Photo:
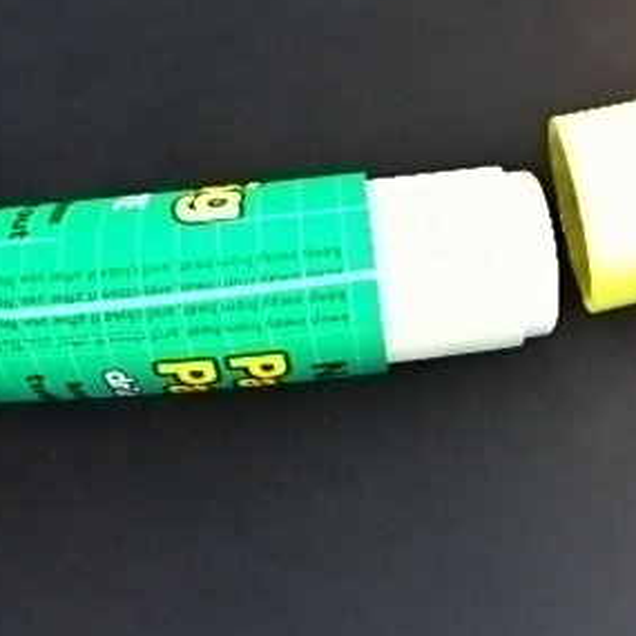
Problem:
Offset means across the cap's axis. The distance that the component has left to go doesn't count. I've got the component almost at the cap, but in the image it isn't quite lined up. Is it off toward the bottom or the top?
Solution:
bottom
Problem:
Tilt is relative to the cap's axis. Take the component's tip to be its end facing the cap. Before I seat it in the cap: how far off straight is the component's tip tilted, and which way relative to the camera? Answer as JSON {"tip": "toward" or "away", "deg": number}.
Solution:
{"tip": "away", "deg": 7}
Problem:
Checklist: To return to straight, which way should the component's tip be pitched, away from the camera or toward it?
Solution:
The tip should be pitched 7° toward the camera.
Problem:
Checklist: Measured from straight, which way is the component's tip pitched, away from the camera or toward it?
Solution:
The tip is pitched 7° away from the camera.
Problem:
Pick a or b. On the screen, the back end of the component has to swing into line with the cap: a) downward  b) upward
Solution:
a
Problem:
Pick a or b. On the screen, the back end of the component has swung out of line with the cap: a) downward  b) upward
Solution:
b
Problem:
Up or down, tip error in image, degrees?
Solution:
Down 4°
